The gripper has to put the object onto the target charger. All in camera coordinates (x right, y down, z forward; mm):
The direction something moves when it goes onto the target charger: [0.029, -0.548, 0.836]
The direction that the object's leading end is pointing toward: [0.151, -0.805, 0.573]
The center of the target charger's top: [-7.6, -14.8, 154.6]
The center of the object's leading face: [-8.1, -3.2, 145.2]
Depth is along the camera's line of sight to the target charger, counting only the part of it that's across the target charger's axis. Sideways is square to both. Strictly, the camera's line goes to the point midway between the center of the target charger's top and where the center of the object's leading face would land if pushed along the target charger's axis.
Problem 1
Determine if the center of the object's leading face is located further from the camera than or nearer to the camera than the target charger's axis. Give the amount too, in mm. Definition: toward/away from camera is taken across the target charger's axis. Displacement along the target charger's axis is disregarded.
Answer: 4.5 mm further
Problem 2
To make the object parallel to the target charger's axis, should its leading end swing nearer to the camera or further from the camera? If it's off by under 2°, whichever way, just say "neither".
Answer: Further
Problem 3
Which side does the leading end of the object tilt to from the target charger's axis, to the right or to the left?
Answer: Right
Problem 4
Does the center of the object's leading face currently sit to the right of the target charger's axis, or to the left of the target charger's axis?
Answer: Right
